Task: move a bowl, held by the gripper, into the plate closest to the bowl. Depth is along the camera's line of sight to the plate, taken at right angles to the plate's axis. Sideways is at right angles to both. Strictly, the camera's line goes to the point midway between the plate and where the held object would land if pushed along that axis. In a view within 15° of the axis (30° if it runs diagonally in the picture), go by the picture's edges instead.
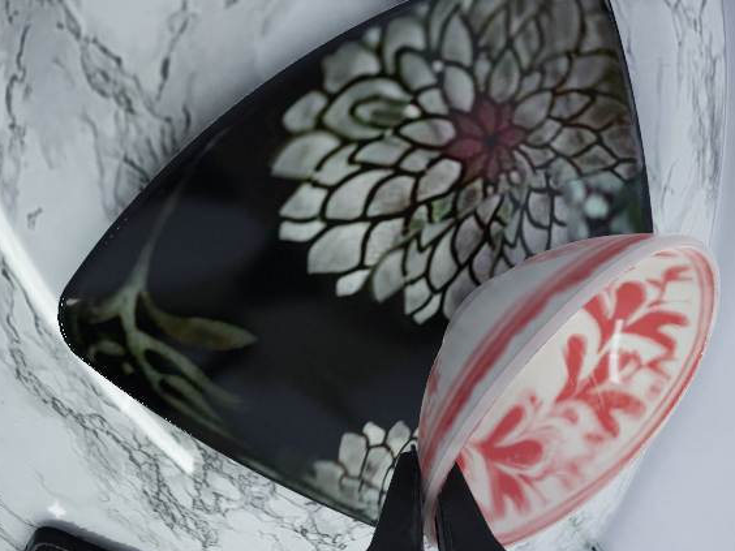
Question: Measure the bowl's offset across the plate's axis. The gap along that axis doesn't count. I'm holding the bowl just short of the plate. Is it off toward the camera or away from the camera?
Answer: It's off away from the camera.

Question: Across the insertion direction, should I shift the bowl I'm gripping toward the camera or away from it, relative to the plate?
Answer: I should shift it toward the camera.
